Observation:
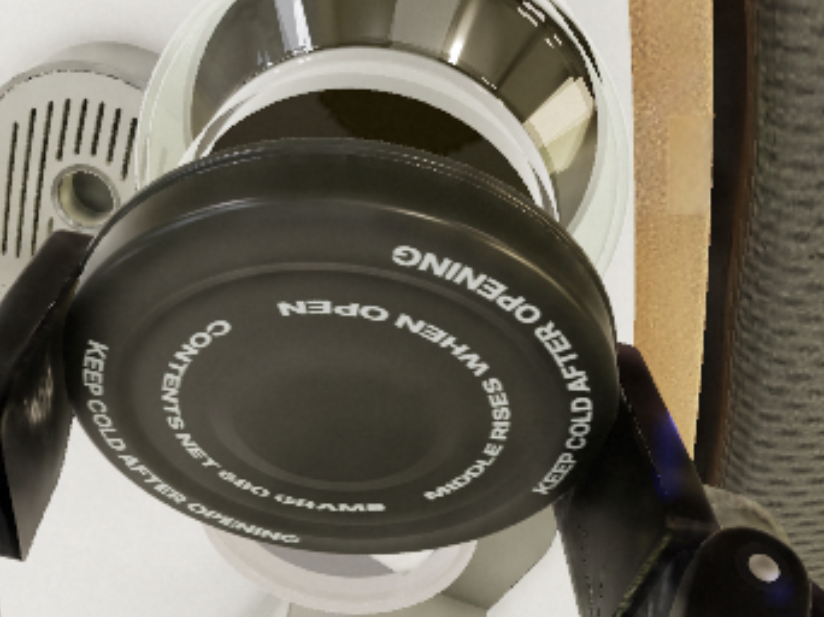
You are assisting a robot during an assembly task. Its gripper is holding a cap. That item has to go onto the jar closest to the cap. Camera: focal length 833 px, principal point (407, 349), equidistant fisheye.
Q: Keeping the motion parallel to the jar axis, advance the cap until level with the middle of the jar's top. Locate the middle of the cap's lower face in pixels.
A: (360, 277)
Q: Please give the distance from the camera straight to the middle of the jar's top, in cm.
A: 12.1 cm
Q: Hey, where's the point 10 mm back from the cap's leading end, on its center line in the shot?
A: (333, 429)
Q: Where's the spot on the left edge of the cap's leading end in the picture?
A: (75, 319)
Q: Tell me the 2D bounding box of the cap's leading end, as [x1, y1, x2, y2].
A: [76, 135, 614, 503]
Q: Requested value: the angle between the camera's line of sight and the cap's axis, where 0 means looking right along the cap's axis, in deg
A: 50.0
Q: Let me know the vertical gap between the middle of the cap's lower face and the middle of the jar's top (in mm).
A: 21.5
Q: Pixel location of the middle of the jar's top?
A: (355, 275)
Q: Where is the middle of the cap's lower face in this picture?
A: (340, 363)
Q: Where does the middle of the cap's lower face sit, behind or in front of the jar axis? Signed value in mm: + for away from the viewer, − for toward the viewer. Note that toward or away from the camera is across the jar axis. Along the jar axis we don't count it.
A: 0.3
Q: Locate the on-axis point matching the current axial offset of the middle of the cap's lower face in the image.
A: (334, 360)
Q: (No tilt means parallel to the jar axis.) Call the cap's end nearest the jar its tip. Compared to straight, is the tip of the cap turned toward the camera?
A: Yes
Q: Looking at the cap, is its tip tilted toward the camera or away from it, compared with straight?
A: toward
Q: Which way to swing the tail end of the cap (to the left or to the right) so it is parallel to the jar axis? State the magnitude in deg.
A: 5.4° left
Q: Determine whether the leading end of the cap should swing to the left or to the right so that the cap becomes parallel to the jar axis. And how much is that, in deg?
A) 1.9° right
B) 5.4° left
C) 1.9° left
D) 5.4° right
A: D
